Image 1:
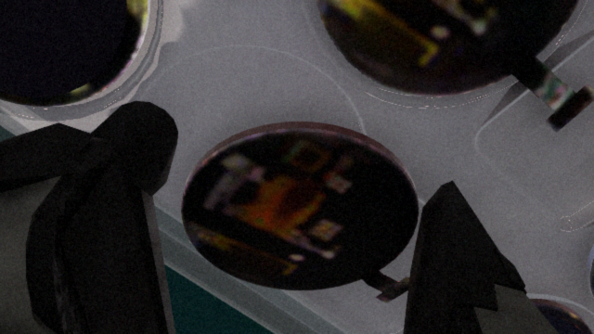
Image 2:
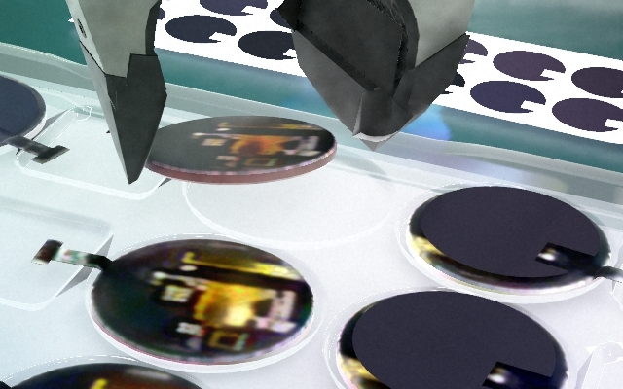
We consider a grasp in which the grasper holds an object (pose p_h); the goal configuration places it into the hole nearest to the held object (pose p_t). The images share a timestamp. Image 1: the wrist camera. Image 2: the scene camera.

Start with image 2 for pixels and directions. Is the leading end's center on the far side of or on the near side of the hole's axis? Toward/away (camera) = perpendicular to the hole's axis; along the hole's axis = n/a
Far side
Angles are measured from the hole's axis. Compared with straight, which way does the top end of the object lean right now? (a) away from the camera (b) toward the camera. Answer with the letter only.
a
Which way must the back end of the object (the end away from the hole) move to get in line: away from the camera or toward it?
Toward it
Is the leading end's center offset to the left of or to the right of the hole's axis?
Left
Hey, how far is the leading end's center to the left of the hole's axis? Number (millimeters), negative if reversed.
12.4
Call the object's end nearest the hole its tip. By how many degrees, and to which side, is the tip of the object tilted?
5° to the right
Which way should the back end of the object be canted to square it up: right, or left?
It should be canted right.
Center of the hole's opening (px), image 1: (248, 164)
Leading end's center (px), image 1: (299, 211)
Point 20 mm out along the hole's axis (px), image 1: (236, 225)
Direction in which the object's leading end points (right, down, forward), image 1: [0.01, -0.68, 0.74]
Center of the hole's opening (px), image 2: (289, 187)
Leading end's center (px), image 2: (237, 154)
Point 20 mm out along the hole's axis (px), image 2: (295, 109)
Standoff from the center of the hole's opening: 6.6 mm
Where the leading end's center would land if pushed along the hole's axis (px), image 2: (236, 179)
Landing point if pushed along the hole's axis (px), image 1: (300, 192)
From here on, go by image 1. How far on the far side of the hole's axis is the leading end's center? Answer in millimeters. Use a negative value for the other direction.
5.7
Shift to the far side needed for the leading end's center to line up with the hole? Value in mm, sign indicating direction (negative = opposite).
-5.7
